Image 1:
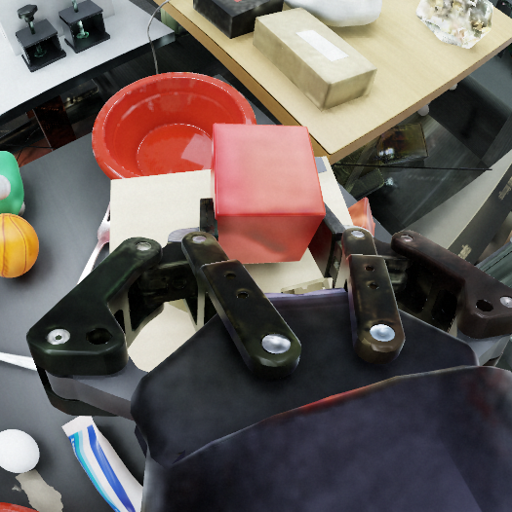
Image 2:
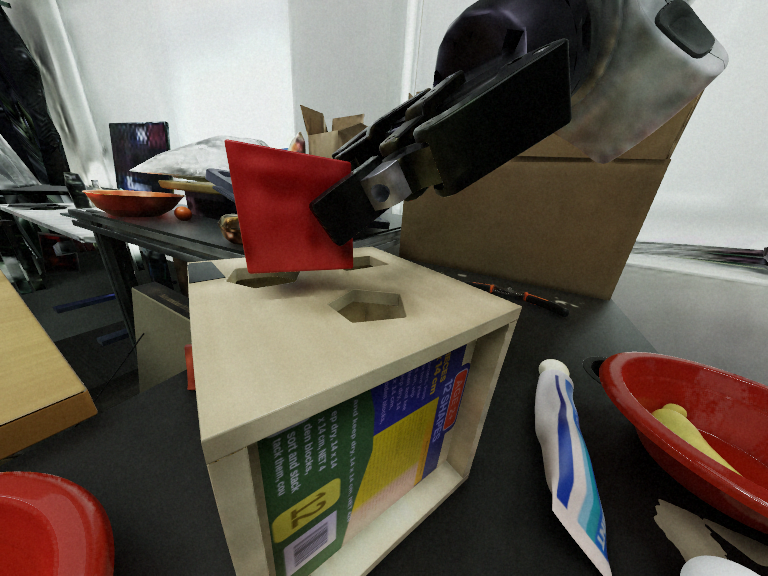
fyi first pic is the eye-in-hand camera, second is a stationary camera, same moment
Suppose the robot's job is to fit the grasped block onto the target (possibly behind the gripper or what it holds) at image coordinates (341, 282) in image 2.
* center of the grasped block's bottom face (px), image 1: (253, 222)
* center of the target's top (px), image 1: (242, 272)
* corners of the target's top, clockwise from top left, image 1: (110, 179), (326, 154), (398, 365), (114, 417)
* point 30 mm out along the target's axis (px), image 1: (248, 250)
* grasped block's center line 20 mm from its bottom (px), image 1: (257, 204)
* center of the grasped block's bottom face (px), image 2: (296, 258)
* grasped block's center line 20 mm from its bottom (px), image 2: (295, 219)
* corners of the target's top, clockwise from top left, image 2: (184, 262), (373, 245), (525, 305), (198, 444)
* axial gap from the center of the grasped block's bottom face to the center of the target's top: 14 mm
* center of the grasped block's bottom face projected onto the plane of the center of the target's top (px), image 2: (297, 283)
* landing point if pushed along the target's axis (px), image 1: (250, 233)
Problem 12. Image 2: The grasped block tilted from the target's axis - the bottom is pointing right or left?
left
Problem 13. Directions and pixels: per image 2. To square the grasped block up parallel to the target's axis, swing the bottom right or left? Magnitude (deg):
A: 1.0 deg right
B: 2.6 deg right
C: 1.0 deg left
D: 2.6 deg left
B
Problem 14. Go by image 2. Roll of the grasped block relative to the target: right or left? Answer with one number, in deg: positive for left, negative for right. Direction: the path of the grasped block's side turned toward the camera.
+7.1
